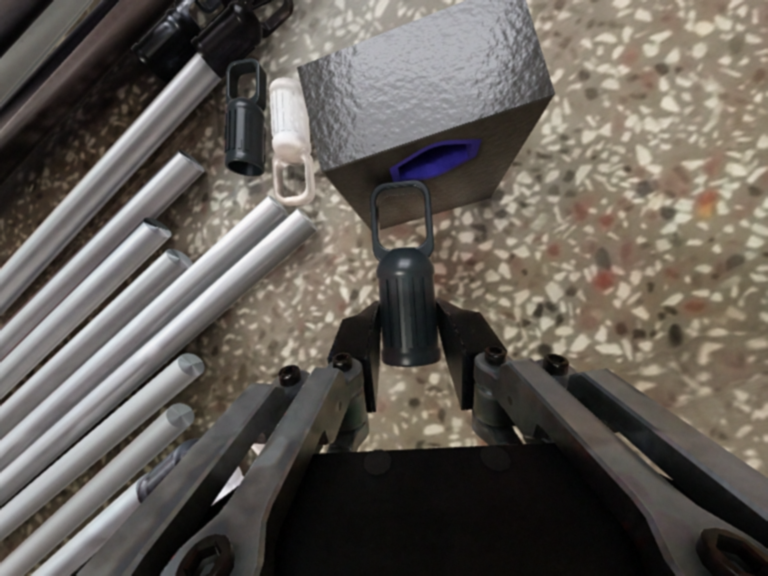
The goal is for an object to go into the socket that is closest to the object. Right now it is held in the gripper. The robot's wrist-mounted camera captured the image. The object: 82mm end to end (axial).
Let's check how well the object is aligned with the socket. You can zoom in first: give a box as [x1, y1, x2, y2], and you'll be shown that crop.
[210, 90, 540, 420]
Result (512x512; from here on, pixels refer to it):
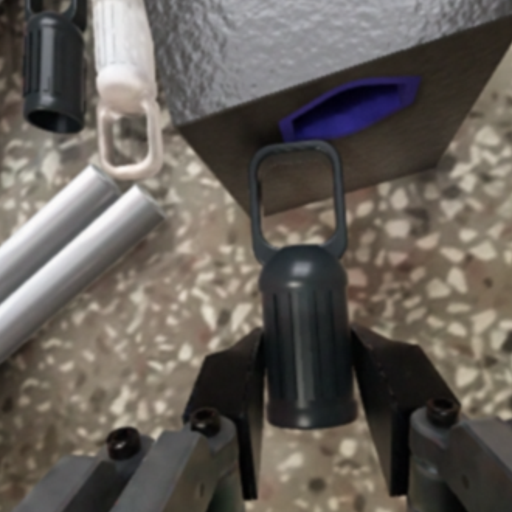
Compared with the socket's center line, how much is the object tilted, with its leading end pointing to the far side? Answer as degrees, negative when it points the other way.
0
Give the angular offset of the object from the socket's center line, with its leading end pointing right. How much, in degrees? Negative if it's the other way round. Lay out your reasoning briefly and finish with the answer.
Leading end at [293, 147]
50 mm back along its center line: [304, 311]
If it were straight, that would be at [333, 306]
The difference has a component of 29.4 px left
At about 3.35 px/mm, that's 29.4 / 3.35 = 8.8 mm
Its tail end leans asin(8.8 / 50) = 10° that way, so its leading end points right
So: 10
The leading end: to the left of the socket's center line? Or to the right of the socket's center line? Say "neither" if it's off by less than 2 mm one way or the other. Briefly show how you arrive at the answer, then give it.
Leading end at [293, 147], socket at [347, 112]
Gap along the axis ≈ 2.5 mm
Pushed straight in, it lands at [291, 140]
Its miss has a component of 61.7 px left
Scale that way ≈ 3.47 px/mm
Offset = 61.7 / 3.47 = 17.8 mm
So: Left
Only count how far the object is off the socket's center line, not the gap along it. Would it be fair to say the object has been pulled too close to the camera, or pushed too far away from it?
pushed
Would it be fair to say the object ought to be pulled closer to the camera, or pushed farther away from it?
pulled
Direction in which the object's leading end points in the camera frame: [-0.07, -1.00, 0.04]
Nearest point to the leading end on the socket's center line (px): [349, 120]
